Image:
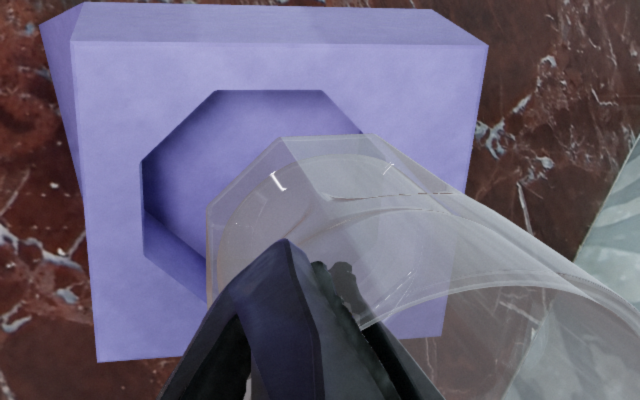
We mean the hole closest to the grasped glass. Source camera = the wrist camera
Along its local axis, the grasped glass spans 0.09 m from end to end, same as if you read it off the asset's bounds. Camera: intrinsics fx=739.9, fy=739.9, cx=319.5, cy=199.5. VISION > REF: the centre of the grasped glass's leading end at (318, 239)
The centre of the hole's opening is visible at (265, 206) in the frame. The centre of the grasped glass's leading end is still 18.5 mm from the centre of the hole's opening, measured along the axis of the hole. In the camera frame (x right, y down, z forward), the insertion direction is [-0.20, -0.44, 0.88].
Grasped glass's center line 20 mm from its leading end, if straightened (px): (334, 278)
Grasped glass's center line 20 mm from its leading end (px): (339, 276)
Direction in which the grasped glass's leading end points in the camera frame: [-0.26, -0.42, 0.87]
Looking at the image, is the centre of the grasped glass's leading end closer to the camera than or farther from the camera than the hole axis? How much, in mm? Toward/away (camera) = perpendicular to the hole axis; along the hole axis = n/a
5.4 mm farther
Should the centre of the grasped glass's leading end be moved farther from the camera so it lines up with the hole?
No
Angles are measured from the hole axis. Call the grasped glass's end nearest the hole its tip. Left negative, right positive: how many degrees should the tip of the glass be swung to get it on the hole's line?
4°
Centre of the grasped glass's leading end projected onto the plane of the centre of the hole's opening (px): (305, 208)
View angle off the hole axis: 28°
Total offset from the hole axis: 12.1 mm
